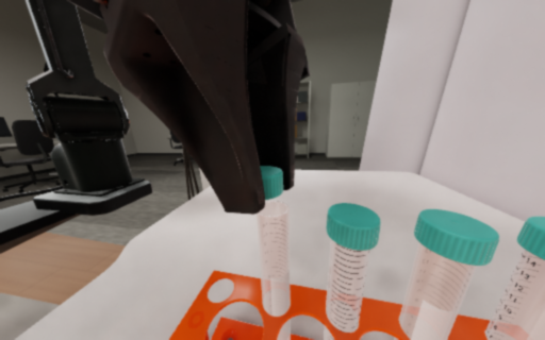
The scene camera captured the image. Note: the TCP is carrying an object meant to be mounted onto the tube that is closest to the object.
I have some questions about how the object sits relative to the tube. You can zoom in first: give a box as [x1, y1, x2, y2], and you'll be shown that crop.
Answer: [200, 140, 310, 250]
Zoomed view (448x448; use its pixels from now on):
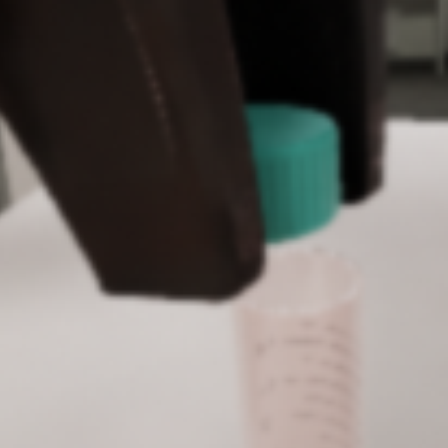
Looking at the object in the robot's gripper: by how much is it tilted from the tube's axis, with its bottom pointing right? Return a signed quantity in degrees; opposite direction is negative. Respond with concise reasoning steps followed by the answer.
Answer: Bottom at (252, 208)
10 mm back along its center line: (248, 130)
If it were straight, that would be at (248, 130)
The difference has a component of 0.1 px right
At about 8.45 px/mm, that's 0.1 / 8.45 = 0.0 mm
Its back end leans asin(0.0 / 10) = 0° that way
Answer: 0
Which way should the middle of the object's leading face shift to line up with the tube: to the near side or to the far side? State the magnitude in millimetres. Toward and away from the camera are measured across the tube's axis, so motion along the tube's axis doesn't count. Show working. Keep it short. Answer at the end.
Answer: Bottom at (252, 208), tube at (296, 278)
Gap along the axis ≈ 8.4 mm
Pushed straight on, it lands at (256, 269)
Its miss has a component of 11.2 px to the far side
Scale that way ≈ 3.97 px/mm
Offset = 11.2 / 3.97 = 2.8 mm
Answer: Near side, 2.8 mm
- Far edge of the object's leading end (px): (253, 177)
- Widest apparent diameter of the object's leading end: 177 px
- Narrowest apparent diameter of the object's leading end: 69 px
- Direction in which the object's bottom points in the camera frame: [0.03, 0.96, 0.27]
